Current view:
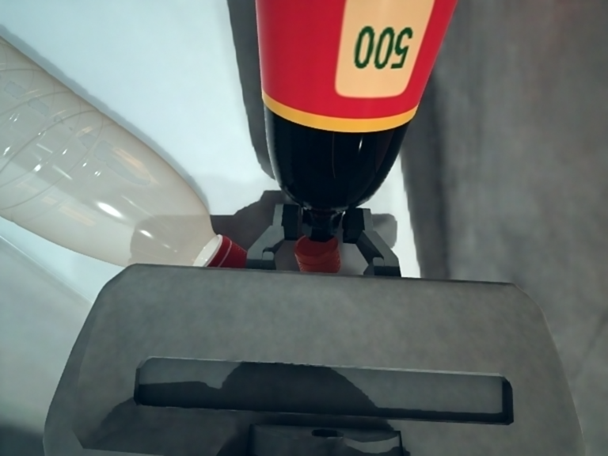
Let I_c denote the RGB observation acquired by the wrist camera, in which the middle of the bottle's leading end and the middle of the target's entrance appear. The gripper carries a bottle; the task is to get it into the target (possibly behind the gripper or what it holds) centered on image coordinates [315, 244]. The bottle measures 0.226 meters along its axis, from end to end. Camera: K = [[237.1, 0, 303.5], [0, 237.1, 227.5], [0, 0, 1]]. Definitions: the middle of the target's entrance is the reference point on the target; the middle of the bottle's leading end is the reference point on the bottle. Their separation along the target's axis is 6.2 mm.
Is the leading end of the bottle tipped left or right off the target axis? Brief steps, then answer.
Leading end at (319, 228)
50 mm back along its center line: (328, 165)
If it were straight, that would be at (304, 157)
The difference has a component of 20.3 px right
At about 1.82 px/mm, that's 20.3 / 1.82 = 11.2 mm
Its back end leans asin(11.2 / 50) = 13° that way, so its leading end points left
Final answer: left

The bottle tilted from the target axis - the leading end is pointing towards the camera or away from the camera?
away

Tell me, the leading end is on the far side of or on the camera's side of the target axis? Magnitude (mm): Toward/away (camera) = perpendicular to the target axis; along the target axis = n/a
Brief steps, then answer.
Leading end at (319, 228), target at (315, 244)
Gap along the axis ≈ 6.2 mm
Pushed straight in, it lands at (320, 235)
Its miss has a component of 6.7 px away from the camera
Scale that way ≈ 0.85 px/mm
Offset = 6.7 / 0.85 = 7.9 mm
Final answer: 7.9 mm to the far side

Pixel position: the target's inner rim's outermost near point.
(317, 256)

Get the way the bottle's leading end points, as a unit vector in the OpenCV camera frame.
[-0.05, 0.67, 0.74]

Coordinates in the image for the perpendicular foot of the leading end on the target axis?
(313, 236)
